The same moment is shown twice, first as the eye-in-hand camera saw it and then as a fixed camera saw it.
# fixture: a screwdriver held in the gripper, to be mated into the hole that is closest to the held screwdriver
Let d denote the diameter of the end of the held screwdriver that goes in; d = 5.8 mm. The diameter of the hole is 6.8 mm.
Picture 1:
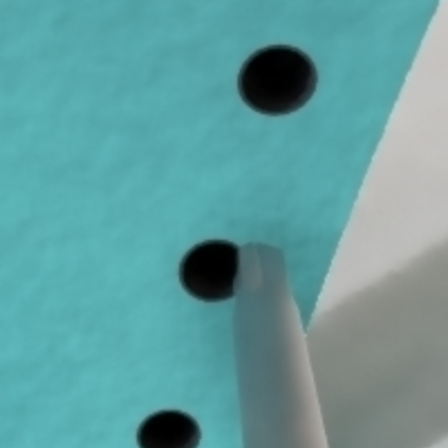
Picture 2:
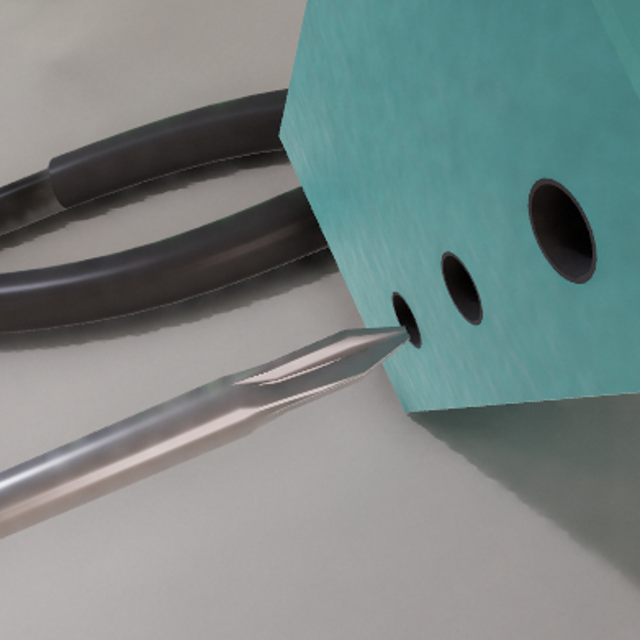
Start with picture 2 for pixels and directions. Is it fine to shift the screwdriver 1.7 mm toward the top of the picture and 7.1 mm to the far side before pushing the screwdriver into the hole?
Yes. It's already straight, so go ahead.
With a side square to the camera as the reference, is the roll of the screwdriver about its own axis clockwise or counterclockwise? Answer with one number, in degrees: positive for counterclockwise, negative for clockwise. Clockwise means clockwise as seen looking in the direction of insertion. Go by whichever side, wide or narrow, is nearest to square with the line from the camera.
10
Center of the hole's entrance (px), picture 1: [214, 271]
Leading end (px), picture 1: [254, 247]
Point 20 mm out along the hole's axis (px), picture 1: [220, 364]
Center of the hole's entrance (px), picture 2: [461, 288]
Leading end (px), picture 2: [406, 333]
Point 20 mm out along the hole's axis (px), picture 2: [265, 374]
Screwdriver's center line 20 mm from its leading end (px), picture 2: [195, 422]
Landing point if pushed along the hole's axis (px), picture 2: [495, 294]
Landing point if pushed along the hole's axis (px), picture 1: [250, 216]
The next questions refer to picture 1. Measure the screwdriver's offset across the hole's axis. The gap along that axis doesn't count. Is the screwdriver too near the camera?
Yes
